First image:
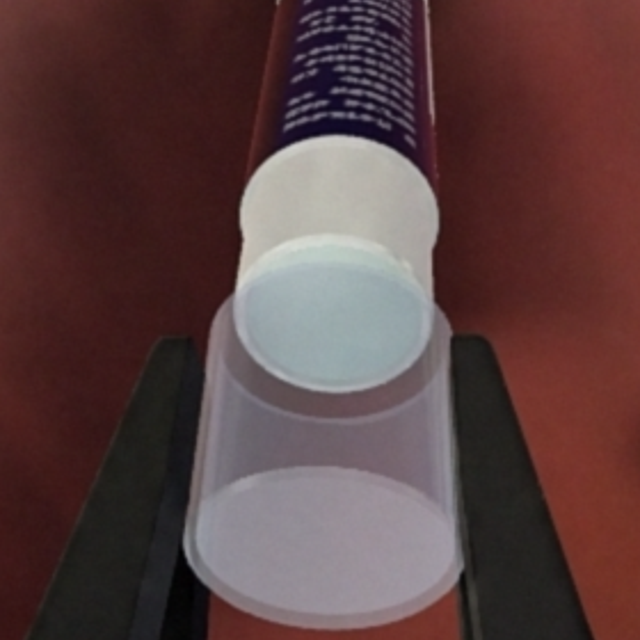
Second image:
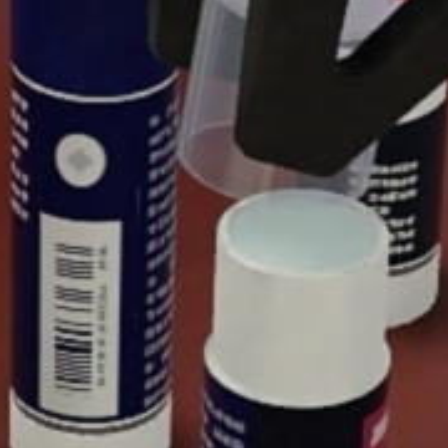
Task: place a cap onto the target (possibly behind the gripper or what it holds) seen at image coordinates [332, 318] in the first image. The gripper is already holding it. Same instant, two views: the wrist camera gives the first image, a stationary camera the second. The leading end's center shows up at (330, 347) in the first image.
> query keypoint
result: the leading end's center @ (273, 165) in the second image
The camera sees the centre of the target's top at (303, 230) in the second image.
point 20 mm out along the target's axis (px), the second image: (310, 96)
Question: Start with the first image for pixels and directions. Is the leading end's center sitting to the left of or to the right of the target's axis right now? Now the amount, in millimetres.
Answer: 0 mm
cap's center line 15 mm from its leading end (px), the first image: (327, 467)
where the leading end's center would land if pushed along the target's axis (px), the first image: (334, 285)
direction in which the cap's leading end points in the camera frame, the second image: [-0.23, 0.86, 0.45]
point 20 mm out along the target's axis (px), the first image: (324, 445)
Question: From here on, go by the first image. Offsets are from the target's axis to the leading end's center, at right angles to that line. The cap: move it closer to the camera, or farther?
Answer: Farther
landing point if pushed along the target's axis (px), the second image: (270, 235)
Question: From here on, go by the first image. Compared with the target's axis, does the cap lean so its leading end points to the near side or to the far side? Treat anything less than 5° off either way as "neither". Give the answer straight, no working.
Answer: near side
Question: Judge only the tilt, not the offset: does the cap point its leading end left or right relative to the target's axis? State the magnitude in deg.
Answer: 1° left
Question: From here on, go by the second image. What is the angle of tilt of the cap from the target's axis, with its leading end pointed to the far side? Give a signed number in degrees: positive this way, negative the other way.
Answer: -4
